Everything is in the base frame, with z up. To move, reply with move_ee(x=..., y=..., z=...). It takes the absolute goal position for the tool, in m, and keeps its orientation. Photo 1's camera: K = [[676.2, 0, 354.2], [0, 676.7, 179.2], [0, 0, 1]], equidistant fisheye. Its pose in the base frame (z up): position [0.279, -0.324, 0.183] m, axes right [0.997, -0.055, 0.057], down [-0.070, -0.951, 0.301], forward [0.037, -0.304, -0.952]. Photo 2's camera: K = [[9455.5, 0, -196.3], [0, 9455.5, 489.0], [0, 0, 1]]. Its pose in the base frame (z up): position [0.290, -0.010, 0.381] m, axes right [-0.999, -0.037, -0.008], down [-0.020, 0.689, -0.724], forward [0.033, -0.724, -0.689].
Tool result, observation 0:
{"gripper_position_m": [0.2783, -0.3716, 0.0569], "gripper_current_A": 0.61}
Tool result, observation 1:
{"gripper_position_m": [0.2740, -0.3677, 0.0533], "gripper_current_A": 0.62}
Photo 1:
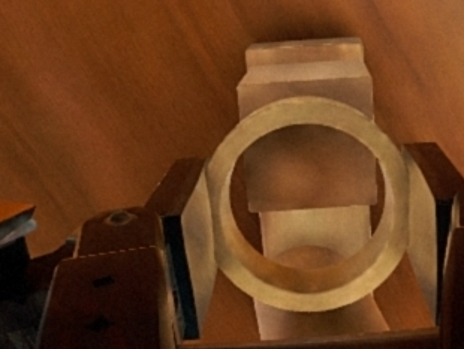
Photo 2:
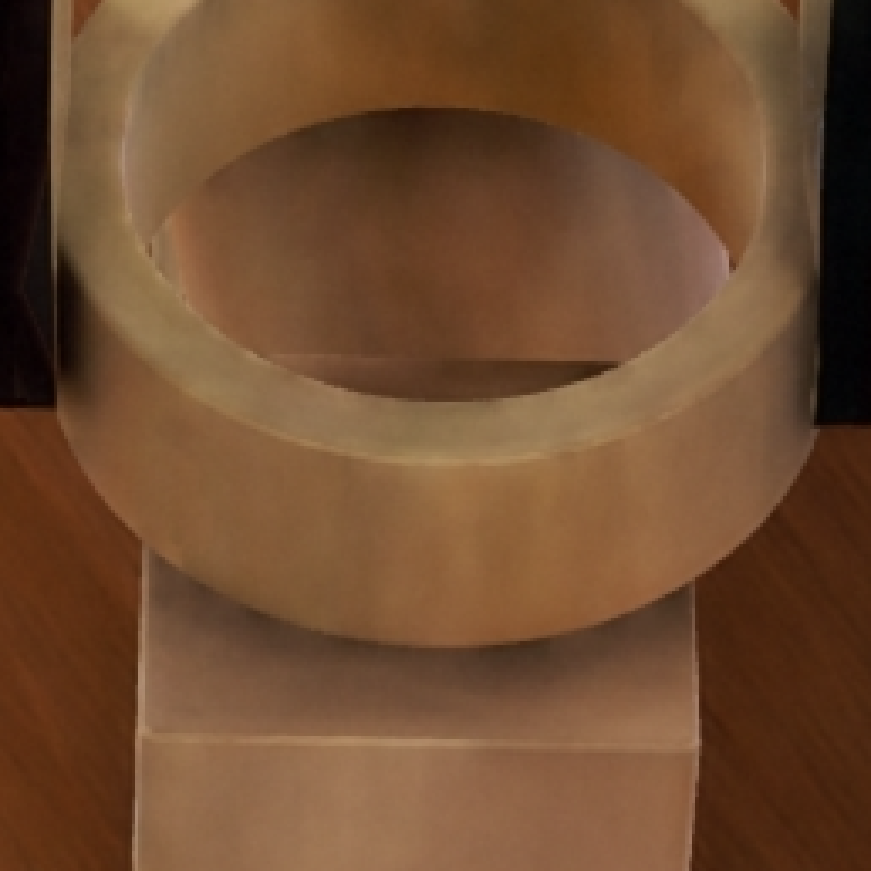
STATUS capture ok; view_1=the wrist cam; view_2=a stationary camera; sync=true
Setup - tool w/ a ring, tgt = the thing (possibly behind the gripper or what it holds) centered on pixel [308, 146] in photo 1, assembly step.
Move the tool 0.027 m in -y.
move_ee(x=0.2740, y=-0.3947, z=0.0533)

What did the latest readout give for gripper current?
0.62 A
